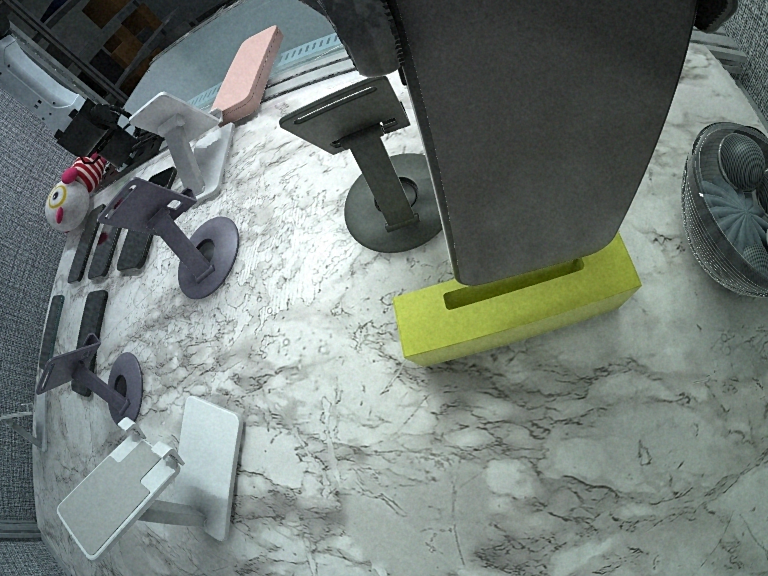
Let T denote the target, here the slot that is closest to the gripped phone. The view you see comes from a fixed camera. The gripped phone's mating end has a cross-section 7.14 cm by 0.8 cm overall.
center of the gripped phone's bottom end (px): (534, 263)
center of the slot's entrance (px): (515, 281)
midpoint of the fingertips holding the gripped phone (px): (594, 13)
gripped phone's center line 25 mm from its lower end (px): (542, 230)
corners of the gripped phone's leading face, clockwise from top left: (467, 272), (590, 239), (597, 254), (472, 288)
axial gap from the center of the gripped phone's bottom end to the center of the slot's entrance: 2.2 cm
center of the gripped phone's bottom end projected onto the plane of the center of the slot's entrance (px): (531, 280)
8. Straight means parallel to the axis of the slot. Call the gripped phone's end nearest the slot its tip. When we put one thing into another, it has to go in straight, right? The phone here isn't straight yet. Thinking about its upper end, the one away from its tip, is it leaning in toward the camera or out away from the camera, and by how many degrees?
Out away from the camera, 6 degrees.
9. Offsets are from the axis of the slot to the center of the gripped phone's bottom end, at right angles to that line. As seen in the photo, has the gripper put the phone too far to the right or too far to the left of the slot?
It has put it too far to the right.
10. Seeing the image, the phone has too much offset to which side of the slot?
The right
